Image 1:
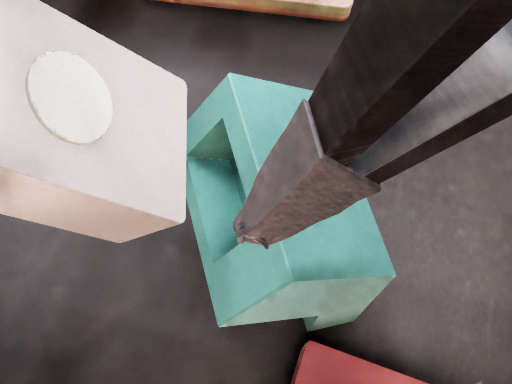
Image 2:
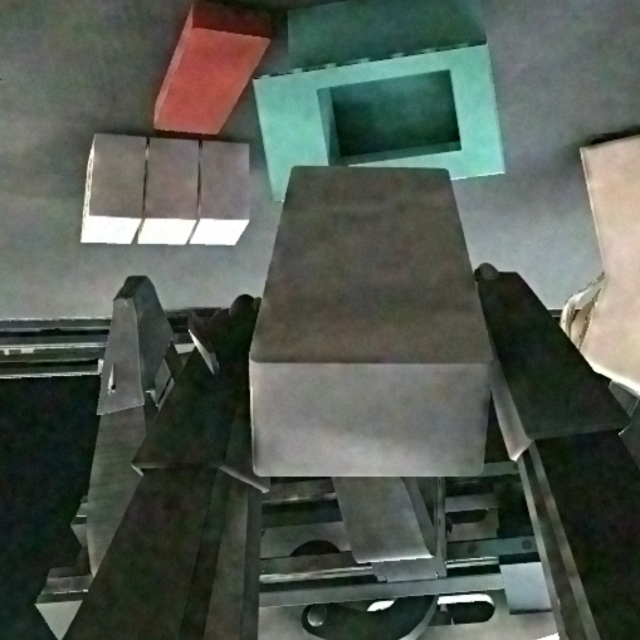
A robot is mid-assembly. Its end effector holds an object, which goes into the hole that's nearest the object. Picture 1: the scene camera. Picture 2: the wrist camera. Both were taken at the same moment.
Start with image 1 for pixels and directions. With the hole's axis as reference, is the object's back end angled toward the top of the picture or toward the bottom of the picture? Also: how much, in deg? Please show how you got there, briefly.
Leading end at [155, 163]
30 mm back along its center line: [39, 117]
If it were straight, that would be at [23, 151]
The difference has a component of 34.2 px toward the top of the picture
At about 5.06 px/mm, that's 34.2 / 5.06 = 6.8 mm
Its back end leans asin(6.8 / 30) = 13° that way, so its leading end points toward the bottom of the picture
Answer: 13° up
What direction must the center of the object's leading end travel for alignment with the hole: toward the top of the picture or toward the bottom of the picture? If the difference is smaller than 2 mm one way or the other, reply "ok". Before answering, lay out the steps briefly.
Leading end at [155, 163], hole at [217, 190]
Gap along the axis ≈ 29.1 mm
Pushed straight in, it lands at [253, 171]
Its miss has a component of 21.2 px toward the top of the picture
Scale that way ≈ 3.65 px/mm
Offset = 21.2 / 3.65 = 5.8 mm
Answer: Down
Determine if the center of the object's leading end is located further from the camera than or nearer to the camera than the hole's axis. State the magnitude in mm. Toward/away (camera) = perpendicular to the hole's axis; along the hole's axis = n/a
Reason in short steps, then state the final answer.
Leading end at [155, 163], hole at [217, 190]
Gap along the axis ≈ 29.1 mm
Pushed straight in, it lands at [253, 171]
Its miss has a component of 34.2 px nearer to the camera
Scale that way ≈ 2.18 px/mm
Offset = 34.2 / 2.18 = 15.7 mm
Answer: 15.7 mm nearer
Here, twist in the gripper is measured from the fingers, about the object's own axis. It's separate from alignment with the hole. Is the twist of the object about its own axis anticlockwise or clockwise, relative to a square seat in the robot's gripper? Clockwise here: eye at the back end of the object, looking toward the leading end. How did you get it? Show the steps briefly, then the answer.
Across its leading end, its midline runs from [153, 235] to [157, 97]
Square in the fingers, that would run from [162, 231] to [149, 102]
So it's rolled about 10° clockwise
Answer: Clockwise
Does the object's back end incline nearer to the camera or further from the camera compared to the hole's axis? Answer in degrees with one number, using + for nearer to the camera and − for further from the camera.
+9
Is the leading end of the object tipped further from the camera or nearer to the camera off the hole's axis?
Further
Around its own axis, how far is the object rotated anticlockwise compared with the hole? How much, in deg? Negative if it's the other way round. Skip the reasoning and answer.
-11
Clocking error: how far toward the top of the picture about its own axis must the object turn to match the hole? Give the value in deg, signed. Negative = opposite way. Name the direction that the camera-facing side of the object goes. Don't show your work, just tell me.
+11
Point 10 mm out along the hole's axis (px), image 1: [187, 188]
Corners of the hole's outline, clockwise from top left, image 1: [222, 117], [255, 231], [213, 263], [185, 156]
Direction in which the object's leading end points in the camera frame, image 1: [0.64, 0.26, 0.73]
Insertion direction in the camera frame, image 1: [0.78, 0.05, 0.63]
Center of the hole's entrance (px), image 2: [388, 119]
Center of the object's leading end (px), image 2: [369, 207]
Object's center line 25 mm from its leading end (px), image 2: [369, 265]
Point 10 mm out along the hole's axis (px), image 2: [383, 124]
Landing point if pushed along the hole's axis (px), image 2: [385, 181]
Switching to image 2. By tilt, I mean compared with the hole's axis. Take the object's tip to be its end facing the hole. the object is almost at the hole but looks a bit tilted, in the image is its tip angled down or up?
its tip is angled up.
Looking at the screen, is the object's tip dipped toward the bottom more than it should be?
No
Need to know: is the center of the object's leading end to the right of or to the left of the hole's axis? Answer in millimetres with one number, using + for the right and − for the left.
-0.8
